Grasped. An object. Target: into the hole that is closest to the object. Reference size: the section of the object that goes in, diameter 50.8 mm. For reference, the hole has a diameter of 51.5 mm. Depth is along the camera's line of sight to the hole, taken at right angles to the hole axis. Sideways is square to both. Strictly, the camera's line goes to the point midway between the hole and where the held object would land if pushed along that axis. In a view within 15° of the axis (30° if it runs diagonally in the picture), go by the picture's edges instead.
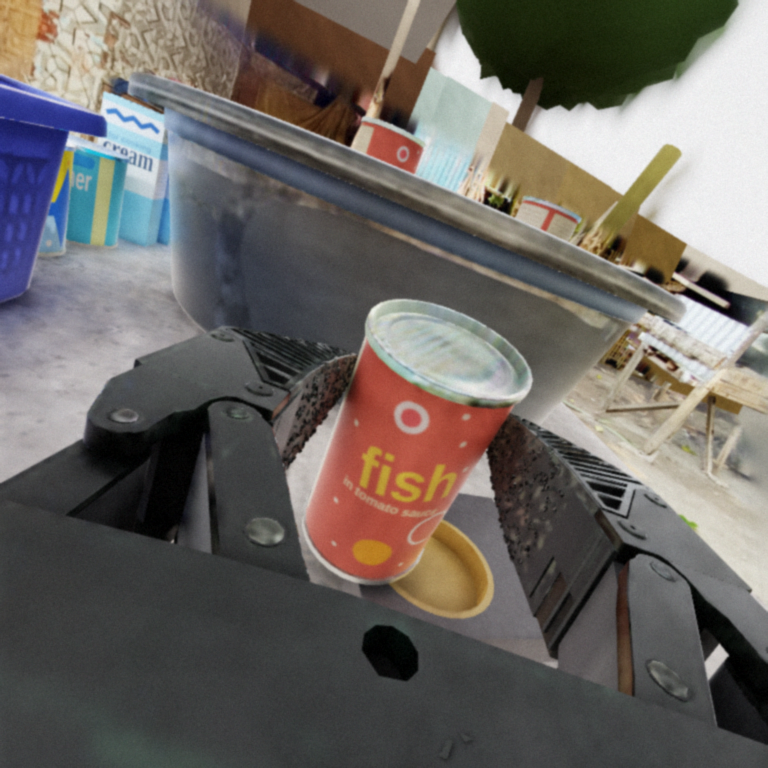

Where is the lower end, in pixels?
x=364, y=524
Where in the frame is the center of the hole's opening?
x=431, y=556
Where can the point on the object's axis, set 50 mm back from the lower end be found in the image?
x=406, y=435
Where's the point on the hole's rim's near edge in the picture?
x=415, y=599
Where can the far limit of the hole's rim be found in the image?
x=443, y=523
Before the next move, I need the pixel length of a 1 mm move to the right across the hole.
2.5
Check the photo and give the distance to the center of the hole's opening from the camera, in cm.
19.6 cm
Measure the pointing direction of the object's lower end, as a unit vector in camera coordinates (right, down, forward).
[-0.31, 0.78, 0.54]
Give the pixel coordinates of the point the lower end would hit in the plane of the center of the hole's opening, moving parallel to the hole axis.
x=358, y=536
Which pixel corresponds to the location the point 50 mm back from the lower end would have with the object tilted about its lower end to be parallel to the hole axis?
x=411, y=421
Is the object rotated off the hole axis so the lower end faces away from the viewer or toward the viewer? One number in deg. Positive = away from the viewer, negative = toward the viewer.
11.8
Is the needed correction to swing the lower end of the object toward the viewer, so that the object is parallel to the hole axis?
Yes
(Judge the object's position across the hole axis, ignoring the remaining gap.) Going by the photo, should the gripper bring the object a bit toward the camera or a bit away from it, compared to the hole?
A bit away from the camera, 12.6 mm.
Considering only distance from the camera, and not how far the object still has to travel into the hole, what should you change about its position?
Move it farther from the camera
